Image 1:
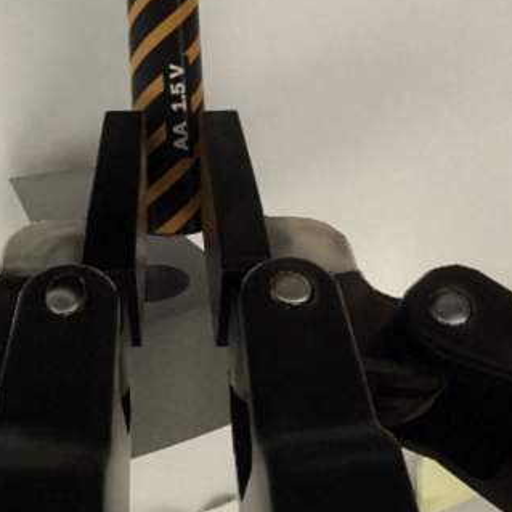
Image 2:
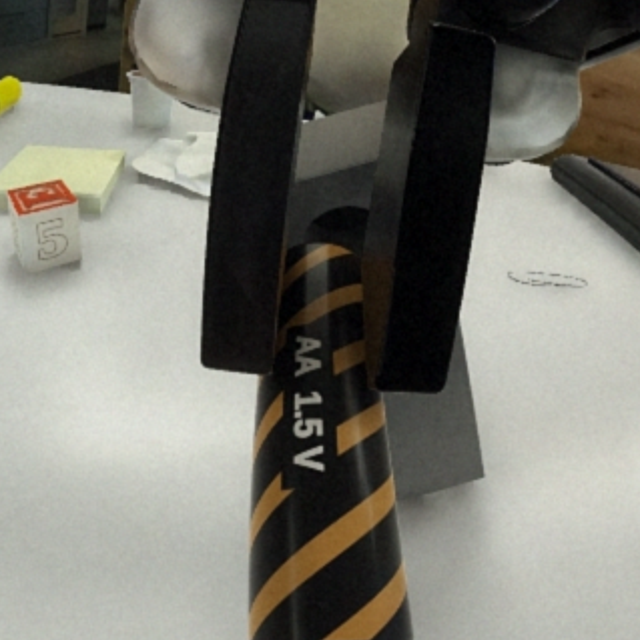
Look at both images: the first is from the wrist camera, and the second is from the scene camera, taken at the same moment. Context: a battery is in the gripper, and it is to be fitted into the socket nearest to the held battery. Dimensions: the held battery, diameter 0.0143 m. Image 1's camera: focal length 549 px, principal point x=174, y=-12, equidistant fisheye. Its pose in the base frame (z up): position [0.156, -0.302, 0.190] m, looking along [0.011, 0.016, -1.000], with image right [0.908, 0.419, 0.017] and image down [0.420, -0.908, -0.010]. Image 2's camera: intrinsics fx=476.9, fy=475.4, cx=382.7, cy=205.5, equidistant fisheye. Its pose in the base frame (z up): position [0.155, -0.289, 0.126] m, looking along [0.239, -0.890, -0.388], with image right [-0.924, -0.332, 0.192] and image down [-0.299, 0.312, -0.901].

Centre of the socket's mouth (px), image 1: x=151, y=282
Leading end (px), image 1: x=175, y=228
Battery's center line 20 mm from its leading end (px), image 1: x=169, y=129
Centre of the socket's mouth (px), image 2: x=347, y=248
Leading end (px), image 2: x=318, y=277
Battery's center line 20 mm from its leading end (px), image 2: x=319, y=397
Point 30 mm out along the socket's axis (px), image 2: x=369, y=372
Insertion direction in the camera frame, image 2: [-0.15, -0.42, 0.90]
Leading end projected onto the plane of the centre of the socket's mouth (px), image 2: x=316, y=233
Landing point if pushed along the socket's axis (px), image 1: x=179, y=286

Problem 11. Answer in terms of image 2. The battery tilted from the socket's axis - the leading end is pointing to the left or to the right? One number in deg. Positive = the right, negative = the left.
3

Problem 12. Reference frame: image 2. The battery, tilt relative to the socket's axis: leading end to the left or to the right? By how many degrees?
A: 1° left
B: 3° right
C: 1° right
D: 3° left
B

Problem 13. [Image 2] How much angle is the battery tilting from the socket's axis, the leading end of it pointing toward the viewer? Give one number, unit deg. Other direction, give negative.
10

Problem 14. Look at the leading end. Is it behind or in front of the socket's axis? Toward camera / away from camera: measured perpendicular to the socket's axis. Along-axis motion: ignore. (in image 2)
In front

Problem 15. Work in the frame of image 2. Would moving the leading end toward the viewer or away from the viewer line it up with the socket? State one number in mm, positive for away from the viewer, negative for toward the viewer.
3.6

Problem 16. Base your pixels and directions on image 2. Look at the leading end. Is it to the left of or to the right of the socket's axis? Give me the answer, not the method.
Left

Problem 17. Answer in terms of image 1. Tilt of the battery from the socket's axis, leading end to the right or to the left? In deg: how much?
1° left
